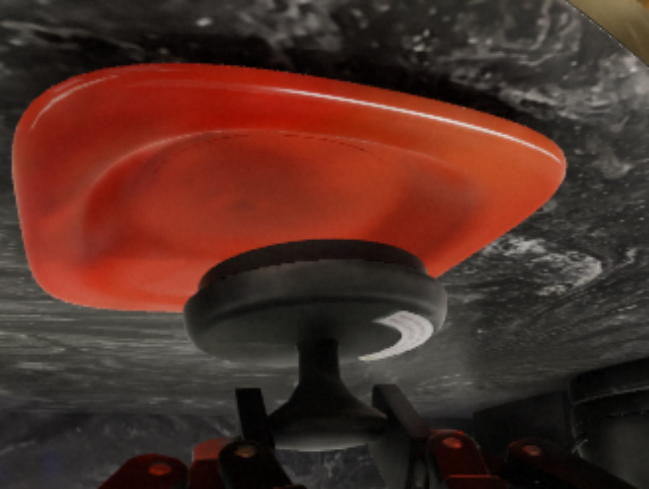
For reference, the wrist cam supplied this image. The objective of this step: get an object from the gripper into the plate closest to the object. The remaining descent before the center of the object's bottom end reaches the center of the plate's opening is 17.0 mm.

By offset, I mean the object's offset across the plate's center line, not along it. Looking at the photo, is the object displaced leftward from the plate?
No
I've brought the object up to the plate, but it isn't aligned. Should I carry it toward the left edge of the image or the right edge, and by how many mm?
The left edge, 11.9 mm
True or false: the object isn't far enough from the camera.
True
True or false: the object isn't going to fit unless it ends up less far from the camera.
False
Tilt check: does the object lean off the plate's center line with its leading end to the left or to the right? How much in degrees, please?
Right, 0.6°
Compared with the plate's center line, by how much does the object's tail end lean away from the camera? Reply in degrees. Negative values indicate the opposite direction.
-1.0
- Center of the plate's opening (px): [269, 245]
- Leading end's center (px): [313, 286]
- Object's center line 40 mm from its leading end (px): [322, 424]
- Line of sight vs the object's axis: 70.2°
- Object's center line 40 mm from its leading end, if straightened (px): [324, 425]
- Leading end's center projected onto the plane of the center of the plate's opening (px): [307, 233]
